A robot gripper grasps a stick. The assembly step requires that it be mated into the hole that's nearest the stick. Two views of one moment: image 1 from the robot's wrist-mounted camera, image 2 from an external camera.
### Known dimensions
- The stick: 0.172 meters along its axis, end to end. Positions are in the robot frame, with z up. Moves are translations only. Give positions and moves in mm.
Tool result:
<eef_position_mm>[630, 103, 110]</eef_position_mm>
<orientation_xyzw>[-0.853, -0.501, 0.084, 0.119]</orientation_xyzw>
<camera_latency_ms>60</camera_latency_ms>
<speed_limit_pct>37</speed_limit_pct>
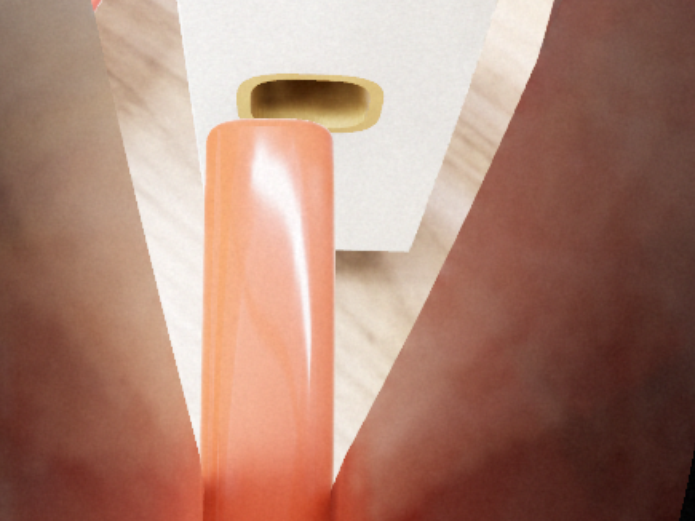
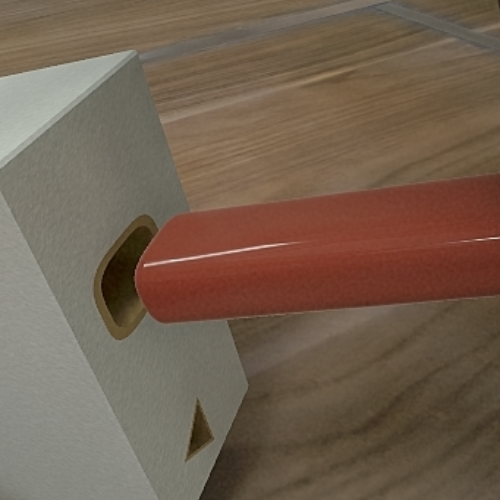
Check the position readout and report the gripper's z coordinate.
110 mm

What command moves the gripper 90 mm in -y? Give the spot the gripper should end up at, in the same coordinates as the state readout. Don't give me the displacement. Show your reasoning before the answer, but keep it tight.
Now at [630, 103, 110]
Move by [0, -90, 0]
x: 630 + 0 = 630
y: 103 - 90 = 13
z: 110 + 0 = 110
=> [630, 13, 110]
